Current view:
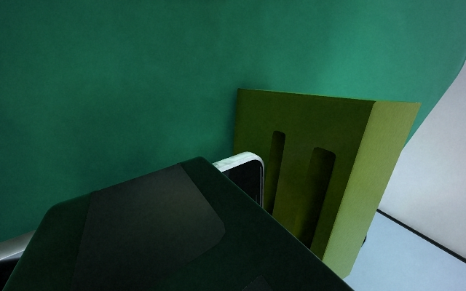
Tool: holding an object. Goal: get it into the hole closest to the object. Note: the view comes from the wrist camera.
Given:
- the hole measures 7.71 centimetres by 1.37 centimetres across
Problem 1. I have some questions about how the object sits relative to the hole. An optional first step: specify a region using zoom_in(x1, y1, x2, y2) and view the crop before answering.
zoom_in(170, 90, 340, 260)
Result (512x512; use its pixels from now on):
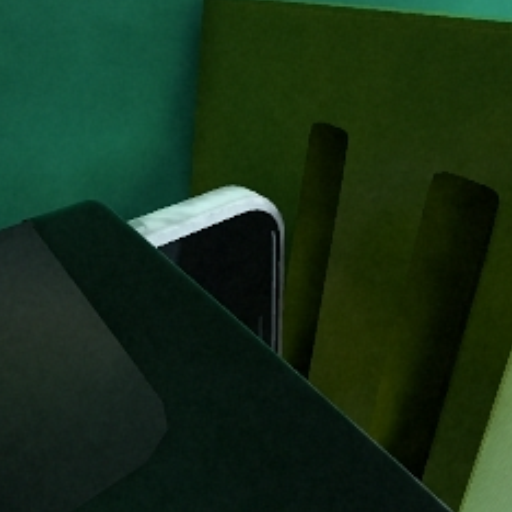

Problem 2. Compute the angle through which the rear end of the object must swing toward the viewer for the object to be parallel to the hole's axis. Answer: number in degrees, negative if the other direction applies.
-1

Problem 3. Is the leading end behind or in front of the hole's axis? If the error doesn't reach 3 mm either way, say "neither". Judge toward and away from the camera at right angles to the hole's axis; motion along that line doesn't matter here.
Behind

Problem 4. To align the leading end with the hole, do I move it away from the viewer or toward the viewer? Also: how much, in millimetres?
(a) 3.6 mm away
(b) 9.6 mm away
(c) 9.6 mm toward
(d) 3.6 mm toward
c
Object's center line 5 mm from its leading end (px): [256, 317]
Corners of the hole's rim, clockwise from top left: [310, 116], [350, 132], [300, 421], [271, 384]
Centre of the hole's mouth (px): [305, 277]
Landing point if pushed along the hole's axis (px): [290, 304]
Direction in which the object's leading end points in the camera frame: [0.83, -0.27, 0.48]

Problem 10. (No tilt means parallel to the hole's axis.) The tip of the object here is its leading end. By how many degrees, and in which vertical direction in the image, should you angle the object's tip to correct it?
12° down
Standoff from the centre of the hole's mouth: 5.7 mm
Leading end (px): [271, 309]

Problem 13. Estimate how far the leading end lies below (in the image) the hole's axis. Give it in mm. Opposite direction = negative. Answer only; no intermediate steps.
5.6
